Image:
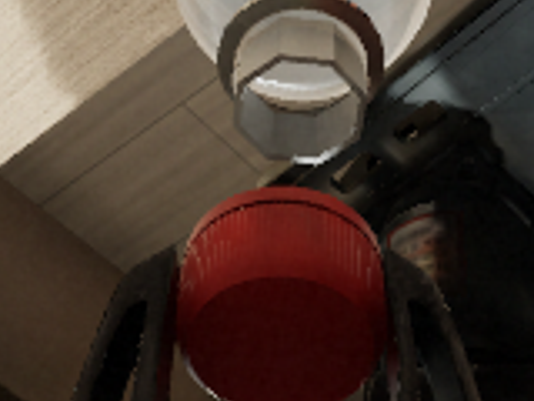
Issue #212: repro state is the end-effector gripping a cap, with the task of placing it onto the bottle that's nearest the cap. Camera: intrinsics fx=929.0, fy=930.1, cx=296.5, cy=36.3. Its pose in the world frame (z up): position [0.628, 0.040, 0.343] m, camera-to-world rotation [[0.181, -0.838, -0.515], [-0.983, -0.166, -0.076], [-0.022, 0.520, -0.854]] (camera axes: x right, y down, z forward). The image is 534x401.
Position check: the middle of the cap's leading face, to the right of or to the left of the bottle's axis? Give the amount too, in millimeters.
Left, 1.7 mm
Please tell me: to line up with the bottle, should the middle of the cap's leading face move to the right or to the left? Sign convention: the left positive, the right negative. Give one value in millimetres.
-1.7
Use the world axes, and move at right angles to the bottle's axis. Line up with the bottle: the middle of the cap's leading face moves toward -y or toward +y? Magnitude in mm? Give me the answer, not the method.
-y, 0.8 mm
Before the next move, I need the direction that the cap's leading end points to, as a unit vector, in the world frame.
[-0.08, 0.00, -1.00]
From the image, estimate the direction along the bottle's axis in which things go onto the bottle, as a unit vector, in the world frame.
[0.00, 0.00, -1.00]
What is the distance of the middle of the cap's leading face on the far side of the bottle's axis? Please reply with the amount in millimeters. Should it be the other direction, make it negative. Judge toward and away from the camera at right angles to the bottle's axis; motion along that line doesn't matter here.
5.8
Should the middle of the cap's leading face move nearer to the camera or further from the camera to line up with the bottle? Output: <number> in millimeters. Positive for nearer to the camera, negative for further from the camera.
5.8
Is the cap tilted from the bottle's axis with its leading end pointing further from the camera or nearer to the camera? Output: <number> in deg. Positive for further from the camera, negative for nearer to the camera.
4.5
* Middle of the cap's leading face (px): [283, 266]
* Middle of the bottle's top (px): [299, 111]
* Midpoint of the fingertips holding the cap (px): [281, 274]
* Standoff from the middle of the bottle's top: 33.1 mm
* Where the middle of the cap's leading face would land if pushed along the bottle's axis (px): [289, 136]
